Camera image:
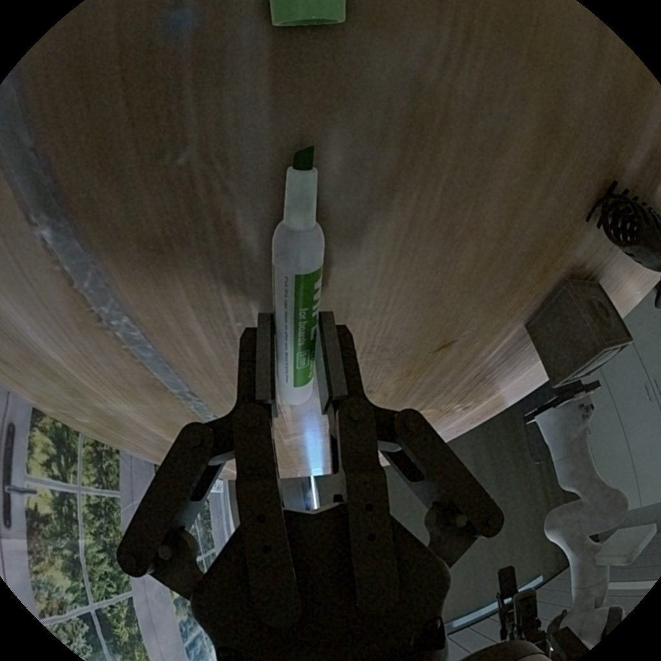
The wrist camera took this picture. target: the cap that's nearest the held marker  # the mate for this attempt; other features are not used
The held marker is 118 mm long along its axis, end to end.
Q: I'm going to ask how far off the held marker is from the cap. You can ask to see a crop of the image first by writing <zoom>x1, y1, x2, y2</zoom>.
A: <zoom>150, 0, 470, 320</zoom>
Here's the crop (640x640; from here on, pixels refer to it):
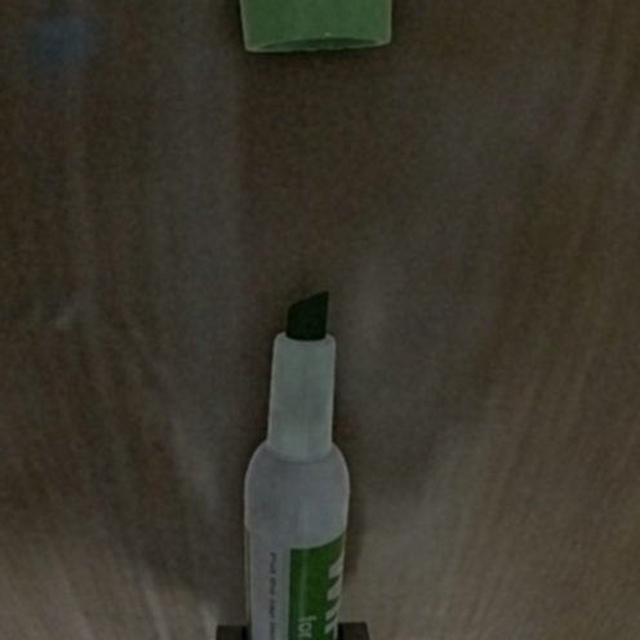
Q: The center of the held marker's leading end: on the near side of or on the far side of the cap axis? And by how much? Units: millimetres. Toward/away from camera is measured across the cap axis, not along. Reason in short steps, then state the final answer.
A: Leading end at (316, 290), cap at (317, 44)
Gap along the axis ≈ 32.6 mm
Pushed straight in, it lands at (301, 43)
Its miss has a component of 1.6 px to the near side
Scale that way ≈ 0.83 px/mm
Offset = 1.6 / 0.83 = 1.9 mm
=> Near side, 1.9 mm
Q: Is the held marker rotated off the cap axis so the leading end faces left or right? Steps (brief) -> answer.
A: Leading end at (316, 290)
50 mm back along its center line: (298, 583)
If it were straight, that would be at (335, 556)
The difference has a component of 37.1 px left
At about 5.6 px/mm, that's 37.1 / 5.6 = 6.6 mm
Its rear end leans asin(6.6 / 50) = 8° that way, so its leading end points right
=> Right
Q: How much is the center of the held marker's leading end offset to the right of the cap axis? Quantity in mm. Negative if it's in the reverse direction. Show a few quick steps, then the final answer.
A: Leading end at (316, 290), cap at (317, 44)
Gap along the axis ≈ 32.6 mm
Pushed straight in, it lands at (301, 43)
Its miss has a component of 16.6 px left
Scale that way ≈ 9.39 px/mm
Offset = 16.6 / 9.39 = 1.8 mm
=> -1.8
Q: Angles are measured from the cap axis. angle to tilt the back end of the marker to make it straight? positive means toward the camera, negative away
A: -8°
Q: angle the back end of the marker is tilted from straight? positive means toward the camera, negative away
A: +8°
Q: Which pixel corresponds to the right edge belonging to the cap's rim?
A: (380, 42)
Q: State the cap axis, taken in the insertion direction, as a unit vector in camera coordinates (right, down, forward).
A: [-0.02, -0.56, -0.83]
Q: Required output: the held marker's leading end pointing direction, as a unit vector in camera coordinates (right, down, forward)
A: [0.10, -0.67, -0.74]
